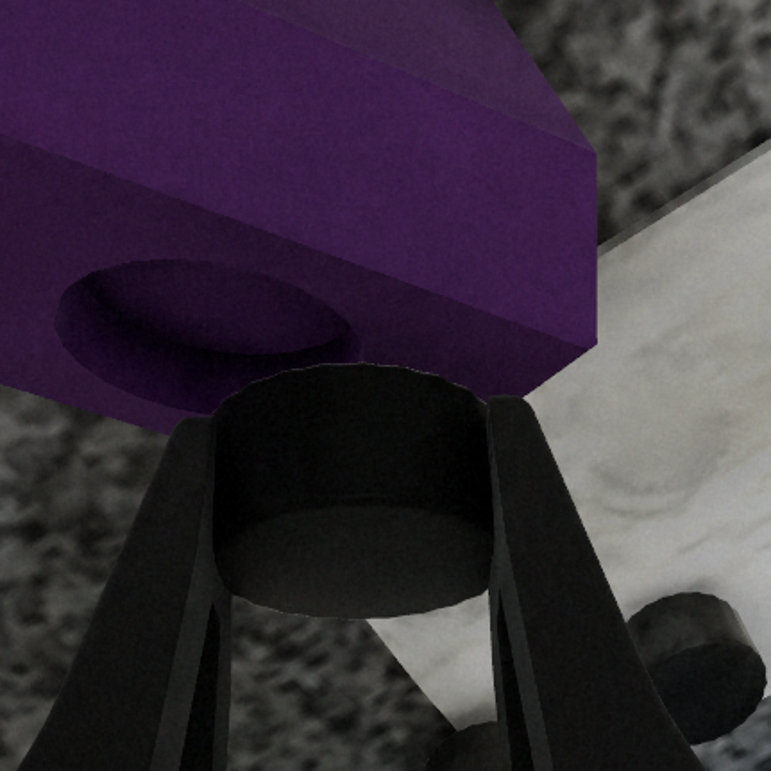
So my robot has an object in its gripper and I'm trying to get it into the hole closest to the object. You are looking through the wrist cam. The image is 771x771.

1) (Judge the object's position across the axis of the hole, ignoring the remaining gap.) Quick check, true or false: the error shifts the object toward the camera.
True
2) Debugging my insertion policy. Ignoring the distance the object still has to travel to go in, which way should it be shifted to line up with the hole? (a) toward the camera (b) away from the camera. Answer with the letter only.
b
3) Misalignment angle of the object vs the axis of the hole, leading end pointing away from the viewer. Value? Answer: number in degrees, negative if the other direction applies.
1
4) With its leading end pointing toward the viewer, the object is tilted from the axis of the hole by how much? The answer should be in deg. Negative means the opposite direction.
-1
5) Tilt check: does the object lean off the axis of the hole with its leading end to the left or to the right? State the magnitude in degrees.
Left, 7°
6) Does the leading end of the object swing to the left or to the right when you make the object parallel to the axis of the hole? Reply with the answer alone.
Right
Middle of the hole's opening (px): (209, 344)
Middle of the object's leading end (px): (353, 431)
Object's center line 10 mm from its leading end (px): (355, 535)
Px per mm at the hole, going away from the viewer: 4.9
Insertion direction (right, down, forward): [0.07, -0.80, 0.60]
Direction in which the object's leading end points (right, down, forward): [-0.04, -0.80, 0.60]
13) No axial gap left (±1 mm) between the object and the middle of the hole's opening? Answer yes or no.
No
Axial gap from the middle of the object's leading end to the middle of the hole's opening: 13 mm
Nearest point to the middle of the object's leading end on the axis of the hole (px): (189, 458)
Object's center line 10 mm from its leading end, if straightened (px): (342, 535)
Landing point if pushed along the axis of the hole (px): (366, 314)
